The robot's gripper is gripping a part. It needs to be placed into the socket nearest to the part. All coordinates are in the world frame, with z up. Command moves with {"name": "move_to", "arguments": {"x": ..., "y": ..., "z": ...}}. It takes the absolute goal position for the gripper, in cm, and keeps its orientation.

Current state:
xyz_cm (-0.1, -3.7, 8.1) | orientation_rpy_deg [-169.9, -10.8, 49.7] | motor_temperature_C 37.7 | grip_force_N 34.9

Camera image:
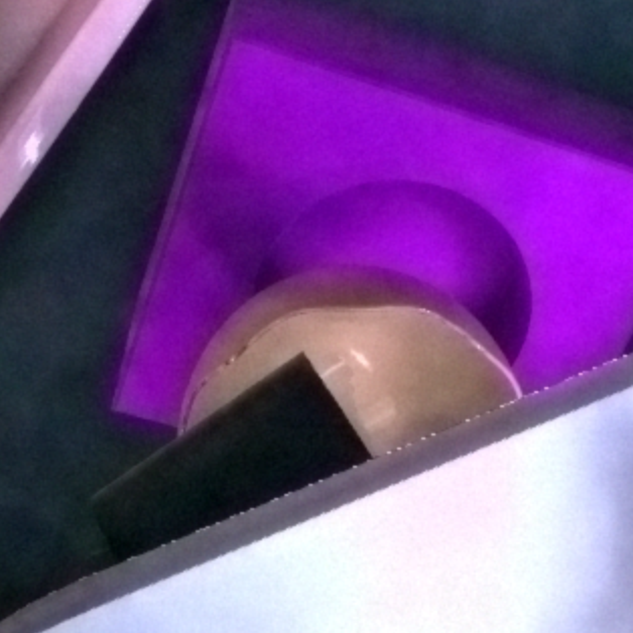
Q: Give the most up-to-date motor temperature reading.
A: 37.7 C
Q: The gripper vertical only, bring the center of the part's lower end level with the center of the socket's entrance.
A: {"name": "move_to", "arguments": {"x": -0.1, "y": -3.7, "z": 6.4}}
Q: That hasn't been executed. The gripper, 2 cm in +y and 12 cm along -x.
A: {"name": "move_to", "arguments": {"x": -12.1, "y": -1.7, "z": 8.1}}
